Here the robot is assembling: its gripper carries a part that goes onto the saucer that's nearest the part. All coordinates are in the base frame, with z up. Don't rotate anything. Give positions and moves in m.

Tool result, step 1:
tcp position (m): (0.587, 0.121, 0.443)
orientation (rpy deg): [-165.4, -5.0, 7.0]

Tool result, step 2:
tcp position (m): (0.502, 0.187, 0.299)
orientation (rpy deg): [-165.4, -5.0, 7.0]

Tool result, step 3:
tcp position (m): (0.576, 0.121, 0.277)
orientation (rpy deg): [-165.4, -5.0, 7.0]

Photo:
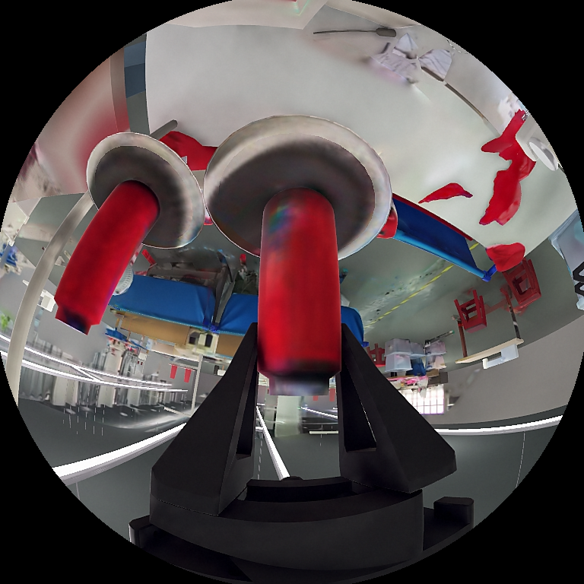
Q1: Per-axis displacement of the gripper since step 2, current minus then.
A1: (0.074, -0.066, -0.022)
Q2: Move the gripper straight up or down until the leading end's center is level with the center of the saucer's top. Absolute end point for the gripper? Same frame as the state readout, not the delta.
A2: (0.576, 0.121, 0.273)
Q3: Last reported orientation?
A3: [-165.4, -5.0, 7.0]
